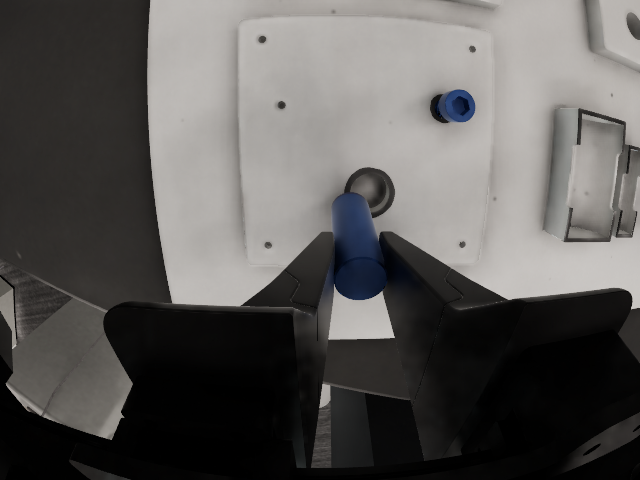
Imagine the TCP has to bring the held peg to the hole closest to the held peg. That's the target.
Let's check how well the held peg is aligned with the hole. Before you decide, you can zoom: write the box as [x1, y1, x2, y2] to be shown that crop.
[280, 120, 460, 300]
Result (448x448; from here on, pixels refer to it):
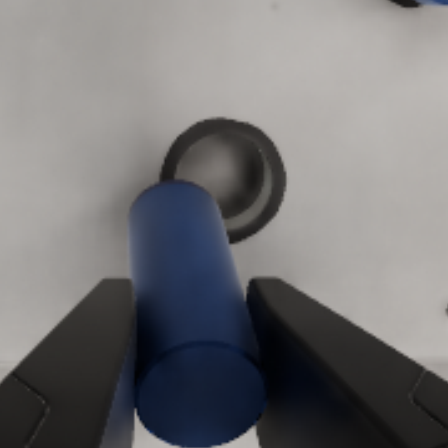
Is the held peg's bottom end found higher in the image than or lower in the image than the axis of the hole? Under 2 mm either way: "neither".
lower
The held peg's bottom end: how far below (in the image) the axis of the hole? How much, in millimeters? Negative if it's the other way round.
6.6
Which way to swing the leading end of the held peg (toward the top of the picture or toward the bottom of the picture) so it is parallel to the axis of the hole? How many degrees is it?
down, 11 degrees
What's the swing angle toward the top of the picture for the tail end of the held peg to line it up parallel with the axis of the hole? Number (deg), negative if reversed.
11
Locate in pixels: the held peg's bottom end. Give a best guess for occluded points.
(174, 222)
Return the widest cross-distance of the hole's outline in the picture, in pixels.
99 px
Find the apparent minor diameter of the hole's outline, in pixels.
96 px
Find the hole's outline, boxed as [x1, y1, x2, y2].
[174, 132, 273, 230]
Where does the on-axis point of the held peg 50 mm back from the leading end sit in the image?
(202, 398)
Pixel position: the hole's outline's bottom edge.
(222, 231)
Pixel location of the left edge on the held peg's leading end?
(126, 221)
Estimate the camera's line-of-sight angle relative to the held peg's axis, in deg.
25 degrees
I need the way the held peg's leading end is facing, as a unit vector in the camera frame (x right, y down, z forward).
[0.01, -0.49, 0.87]
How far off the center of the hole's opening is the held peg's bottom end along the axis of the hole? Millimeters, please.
Unclear from nearly end-on: about 0 to 10 mm. A look from the side would help.
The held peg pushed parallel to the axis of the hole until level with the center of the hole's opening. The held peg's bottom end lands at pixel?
(173, 219)
